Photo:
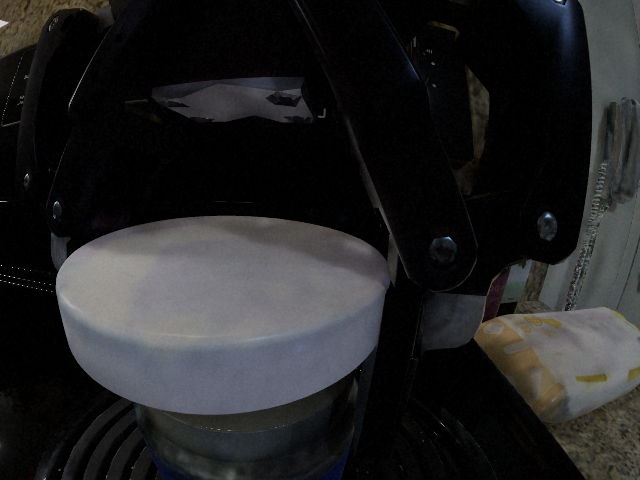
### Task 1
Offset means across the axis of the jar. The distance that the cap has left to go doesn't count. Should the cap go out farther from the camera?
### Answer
Yes
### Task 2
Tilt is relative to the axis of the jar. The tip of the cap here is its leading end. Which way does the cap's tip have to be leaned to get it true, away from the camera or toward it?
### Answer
Away
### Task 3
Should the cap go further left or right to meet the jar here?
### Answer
right
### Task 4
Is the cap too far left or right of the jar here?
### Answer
left
